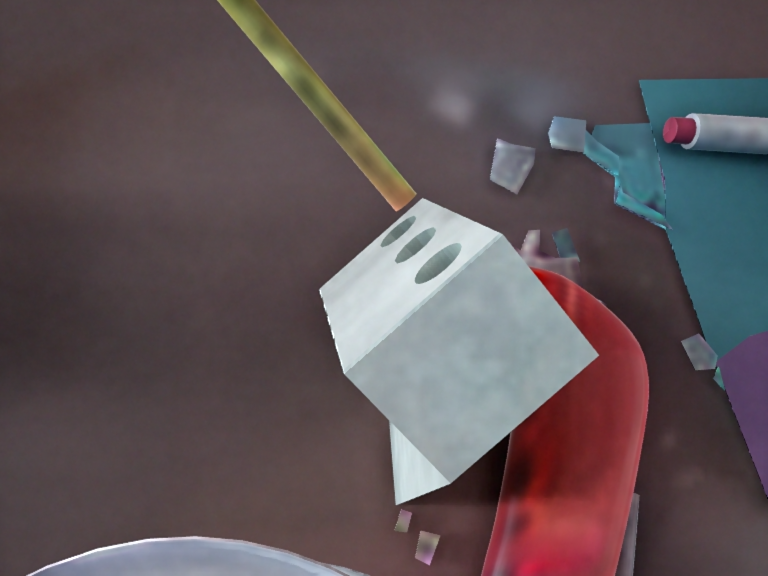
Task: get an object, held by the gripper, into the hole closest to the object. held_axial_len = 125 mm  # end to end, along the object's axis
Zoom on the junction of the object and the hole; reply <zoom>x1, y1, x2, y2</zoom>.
<zoom>270, 60, 500, 290</zoom>
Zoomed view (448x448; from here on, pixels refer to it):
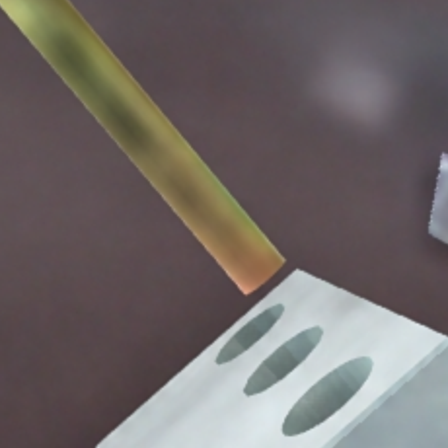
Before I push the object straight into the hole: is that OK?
Not yet. Tilt the object's back end 4° toward the camera, pivoting on its leading end. Move the object 5 mm left. Then guide it straight in.
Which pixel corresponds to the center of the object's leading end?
(264, 277)
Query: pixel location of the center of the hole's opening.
(282, 360)
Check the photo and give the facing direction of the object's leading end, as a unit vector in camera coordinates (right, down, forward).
[0.64, 0.73, 0.22]
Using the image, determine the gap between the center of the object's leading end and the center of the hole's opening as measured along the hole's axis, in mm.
9 mm
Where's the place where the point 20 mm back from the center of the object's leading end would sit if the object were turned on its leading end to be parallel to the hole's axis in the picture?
(148, 138)
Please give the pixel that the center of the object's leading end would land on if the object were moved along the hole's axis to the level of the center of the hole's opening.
(311, 333)
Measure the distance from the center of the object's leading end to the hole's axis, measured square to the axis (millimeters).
5 mm
